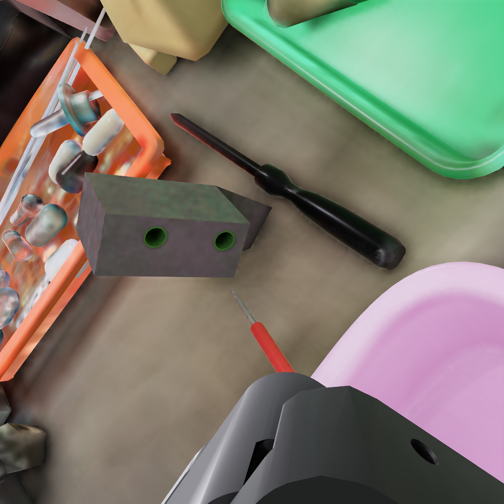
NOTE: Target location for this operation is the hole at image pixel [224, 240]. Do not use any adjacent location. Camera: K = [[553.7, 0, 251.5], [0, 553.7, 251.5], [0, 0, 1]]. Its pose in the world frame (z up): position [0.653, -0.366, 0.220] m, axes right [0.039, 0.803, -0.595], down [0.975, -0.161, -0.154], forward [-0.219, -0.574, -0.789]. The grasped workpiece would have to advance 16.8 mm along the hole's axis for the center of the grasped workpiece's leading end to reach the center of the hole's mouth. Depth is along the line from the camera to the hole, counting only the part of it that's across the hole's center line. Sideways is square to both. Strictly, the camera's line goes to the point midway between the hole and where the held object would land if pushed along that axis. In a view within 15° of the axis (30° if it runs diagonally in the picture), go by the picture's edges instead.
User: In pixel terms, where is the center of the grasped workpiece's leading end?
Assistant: [233, 291]

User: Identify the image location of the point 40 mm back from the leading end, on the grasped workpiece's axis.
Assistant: [279, 361]

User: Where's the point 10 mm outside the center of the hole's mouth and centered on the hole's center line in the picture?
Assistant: [234, 253]

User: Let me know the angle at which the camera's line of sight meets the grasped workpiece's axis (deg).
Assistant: 40°

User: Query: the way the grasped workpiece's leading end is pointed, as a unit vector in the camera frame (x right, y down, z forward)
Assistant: [-0.38, -0.49, 0.78]

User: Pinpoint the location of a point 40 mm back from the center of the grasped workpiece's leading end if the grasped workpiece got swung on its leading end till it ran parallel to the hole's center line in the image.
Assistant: [283, 361]

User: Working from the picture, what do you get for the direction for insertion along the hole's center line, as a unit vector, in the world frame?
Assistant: [-0.66, -0.70, -0.28]

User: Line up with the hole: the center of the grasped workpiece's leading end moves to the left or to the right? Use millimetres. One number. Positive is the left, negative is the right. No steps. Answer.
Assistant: -8.9

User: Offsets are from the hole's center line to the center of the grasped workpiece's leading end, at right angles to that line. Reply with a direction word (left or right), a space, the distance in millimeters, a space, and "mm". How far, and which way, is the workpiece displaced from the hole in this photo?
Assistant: left 8.9 mm

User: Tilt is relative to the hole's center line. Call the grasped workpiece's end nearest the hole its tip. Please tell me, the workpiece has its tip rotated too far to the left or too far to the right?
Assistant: Too far to the right.

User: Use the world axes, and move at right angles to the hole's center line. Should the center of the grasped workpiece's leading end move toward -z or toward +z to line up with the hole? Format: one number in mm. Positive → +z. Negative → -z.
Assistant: 3.4

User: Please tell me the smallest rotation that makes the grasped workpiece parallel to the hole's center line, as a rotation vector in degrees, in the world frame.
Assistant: [-2, 1, 1]

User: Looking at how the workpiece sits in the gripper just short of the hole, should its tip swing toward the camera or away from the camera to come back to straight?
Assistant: Its tip should swing 2° toward the camera.

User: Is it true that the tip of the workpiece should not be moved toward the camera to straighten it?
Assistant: No

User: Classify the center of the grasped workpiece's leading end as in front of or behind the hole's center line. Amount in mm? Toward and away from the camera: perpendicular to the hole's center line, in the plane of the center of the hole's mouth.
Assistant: behind, 8.3 mm

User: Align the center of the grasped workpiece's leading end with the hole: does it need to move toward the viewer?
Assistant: yes
